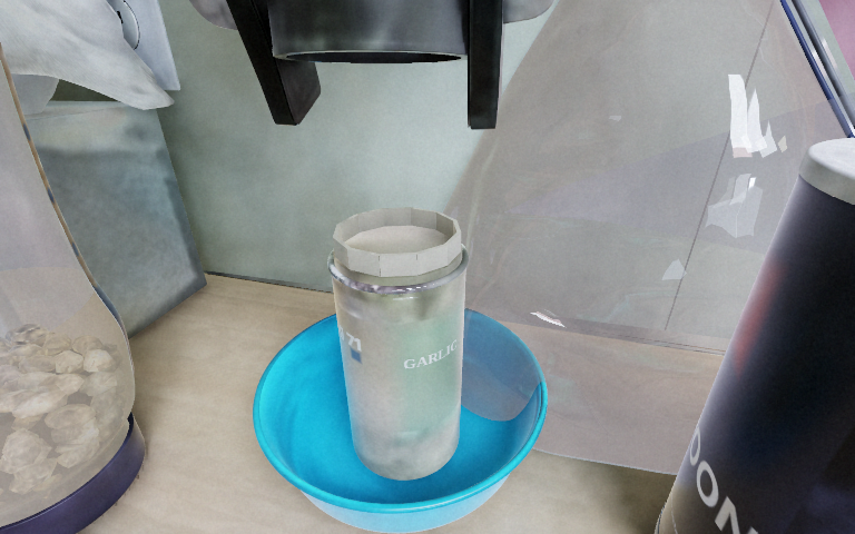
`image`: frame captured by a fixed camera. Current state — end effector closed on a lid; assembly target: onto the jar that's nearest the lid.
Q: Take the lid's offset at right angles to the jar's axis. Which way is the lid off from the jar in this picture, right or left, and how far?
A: Left, 3.8 mm

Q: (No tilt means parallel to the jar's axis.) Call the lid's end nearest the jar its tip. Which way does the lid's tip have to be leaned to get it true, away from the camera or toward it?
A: Away

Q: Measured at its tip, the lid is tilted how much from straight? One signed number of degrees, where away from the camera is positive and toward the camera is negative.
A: -4°

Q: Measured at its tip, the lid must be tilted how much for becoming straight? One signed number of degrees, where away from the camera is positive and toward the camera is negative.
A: +4°

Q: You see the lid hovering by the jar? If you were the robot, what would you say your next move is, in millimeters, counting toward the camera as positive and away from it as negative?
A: -13.7 mm

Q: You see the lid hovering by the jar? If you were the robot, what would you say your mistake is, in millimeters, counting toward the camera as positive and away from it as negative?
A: +13.7 mm
